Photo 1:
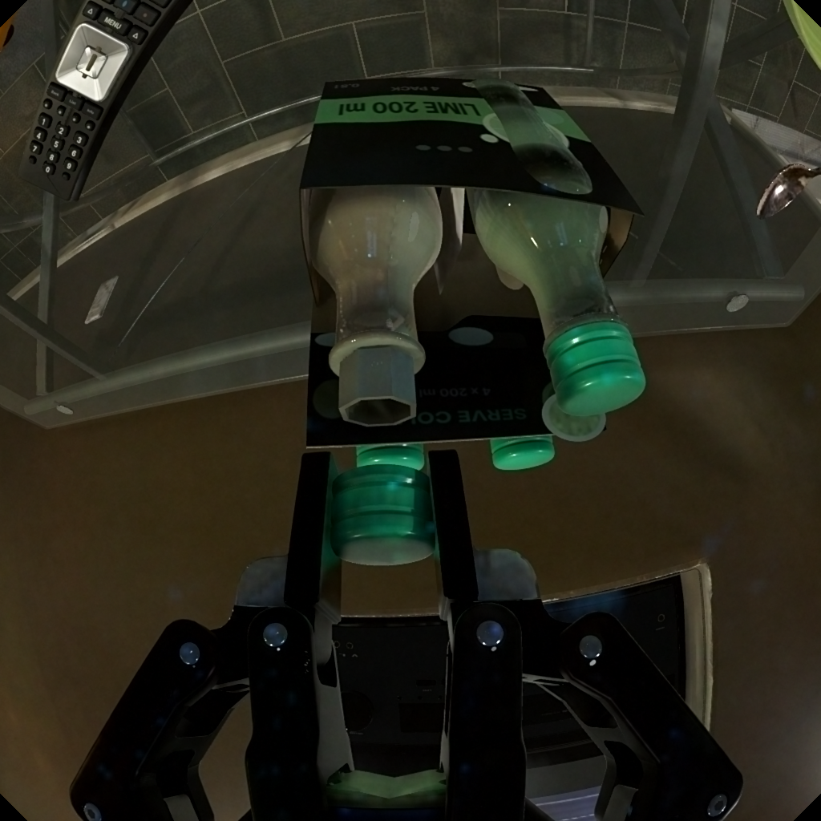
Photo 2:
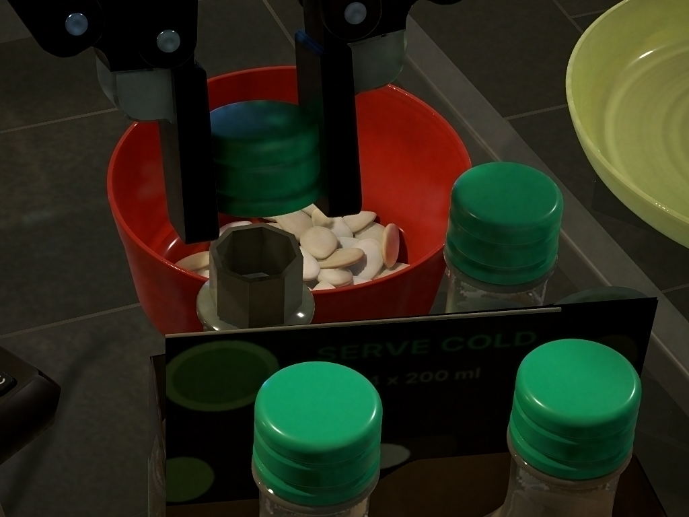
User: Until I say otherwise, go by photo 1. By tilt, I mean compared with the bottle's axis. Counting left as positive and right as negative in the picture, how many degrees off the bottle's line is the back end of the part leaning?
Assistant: 2°
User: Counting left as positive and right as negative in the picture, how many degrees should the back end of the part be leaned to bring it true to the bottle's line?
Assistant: -2°
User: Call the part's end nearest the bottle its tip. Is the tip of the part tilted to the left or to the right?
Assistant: The tip is tilted to the right.
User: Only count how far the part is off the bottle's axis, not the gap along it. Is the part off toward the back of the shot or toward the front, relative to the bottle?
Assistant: Toward the back
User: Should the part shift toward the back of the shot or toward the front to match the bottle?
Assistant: Toward the front
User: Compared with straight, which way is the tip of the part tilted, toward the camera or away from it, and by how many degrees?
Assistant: Away from the camera, 15°
